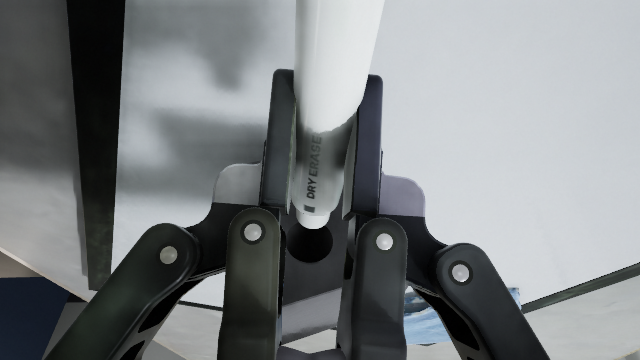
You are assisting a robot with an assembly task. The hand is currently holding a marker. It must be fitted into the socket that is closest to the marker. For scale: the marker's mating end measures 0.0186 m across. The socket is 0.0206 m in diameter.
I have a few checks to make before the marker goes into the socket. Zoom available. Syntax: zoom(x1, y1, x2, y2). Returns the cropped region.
zoom(190, 120, 430, 360)
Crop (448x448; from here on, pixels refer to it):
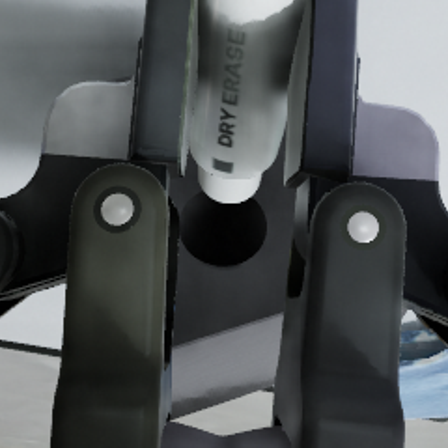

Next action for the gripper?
Move the marker 1.9 mm towards the camera. Then slide it straight in.
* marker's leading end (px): (229, 178)
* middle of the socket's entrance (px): (222, 225)
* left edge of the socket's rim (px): (178, 221)
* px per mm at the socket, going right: 4.3
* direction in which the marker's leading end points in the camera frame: [-0.08, 0.59, 0.80]
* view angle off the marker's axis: 31.2 degrees
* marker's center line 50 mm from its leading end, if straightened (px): (244, 12)
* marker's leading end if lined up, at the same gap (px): (226, 185)
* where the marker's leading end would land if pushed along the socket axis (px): (225, 218)
